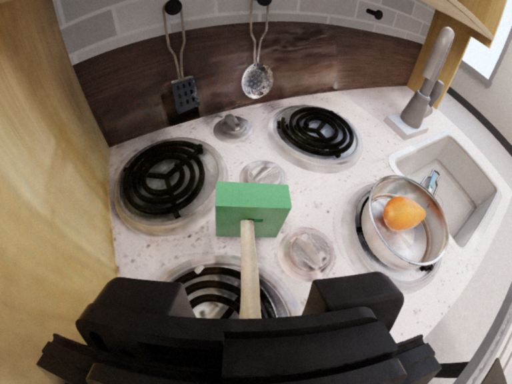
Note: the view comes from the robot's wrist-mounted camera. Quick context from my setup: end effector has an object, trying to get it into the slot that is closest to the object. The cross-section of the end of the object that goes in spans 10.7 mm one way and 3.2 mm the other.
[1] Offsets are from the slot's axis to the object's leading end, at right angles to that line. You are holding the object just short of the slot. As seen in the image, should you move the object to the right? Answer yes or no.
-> Yes

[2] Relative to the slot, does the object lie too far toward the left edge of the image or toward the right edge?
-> It lies too far toward the left edge.

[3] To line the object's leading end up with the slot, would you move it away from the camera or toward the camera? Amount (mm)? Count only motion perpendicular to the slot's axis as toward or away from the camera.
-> Away, 0.8 mm

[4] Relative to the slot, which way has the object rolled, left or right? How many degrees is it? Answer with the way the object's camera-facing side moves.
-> Hard to tell from this view: somewhere between 32° left and 3° right. A closer look or another angle would help.

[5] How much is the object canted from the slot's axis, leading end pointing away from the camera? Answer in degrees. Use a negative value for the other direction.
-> 1

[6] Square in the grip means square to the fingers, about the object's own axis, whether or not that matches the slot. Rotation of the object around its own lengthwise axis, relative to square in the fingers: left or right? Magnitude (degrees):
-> Hard to tell from this view: probably between 22° left and 13° right. I'd look again from closer, or from another side.
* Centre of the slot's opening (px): (255, 220)
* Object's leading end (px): (246, 220)
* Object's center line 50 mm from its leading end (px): (248, 282)
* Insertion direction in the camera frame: [-0.05, -0.81, 0.59]
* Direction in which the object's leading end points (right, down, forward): [-0.04, -0.80, 0.60]

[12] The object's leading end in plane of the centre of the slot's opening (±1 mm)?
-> Yes
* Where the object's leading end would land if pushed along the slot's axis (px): (246, 220)
